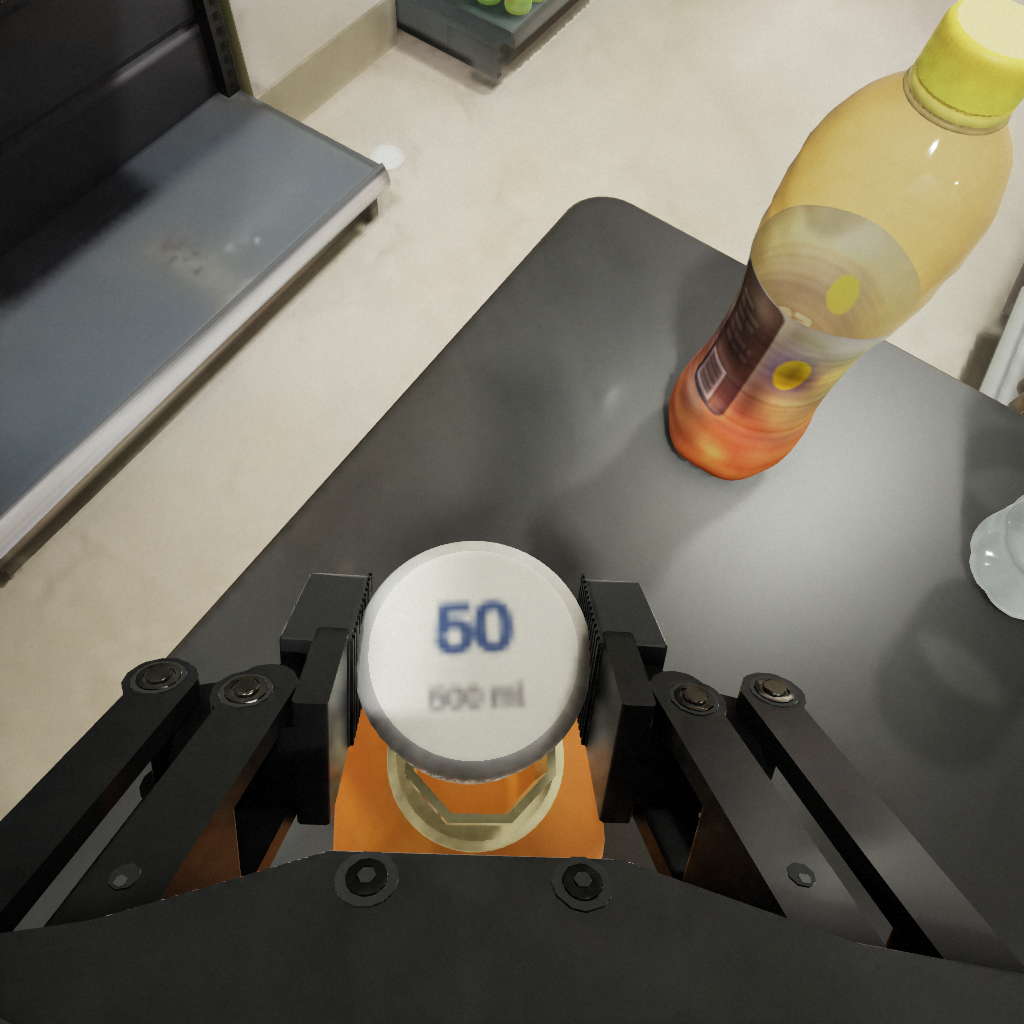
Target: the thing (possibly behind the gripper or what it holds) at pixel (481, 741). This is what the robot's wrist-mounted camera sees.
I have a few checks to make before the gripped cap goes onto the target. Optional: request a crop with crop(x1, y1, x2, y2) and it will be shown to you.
crop(220, 450, 660, 890)
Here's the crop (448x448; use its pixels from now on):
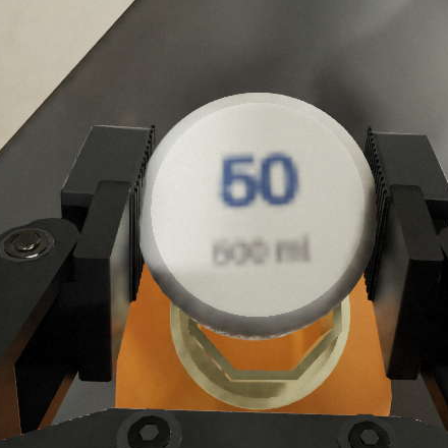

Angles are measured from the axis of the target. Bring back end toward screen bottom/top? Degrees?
Toward screen top, 3°

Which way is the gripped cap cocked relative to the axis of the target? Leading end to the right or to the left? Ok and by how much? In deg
Right, 1 deg

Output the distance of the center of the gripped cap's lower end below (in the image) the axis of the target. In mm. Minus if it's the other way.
-8.9
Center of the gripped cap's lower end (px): (256, 229)
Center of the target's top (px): (266, 297)
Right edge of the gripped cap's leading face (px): (360, 230)
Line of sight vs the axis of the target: 8 deg
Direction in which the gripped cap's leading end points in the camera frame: [-0.07, 0.36, 0.93]
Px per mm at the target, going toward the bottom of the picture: 6.4
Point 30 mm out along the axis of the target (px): (279, 267)

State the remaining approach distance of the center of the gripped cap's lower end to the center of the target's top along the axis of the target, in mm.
Unclear from nearly end-on: about 8 to 22 mm. A look from the side would help.
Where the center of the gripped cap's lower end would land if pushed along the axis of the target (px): (254, 242)
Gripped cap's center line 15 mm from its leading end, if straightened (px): (261, 206)
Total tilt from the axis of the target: 3 deg
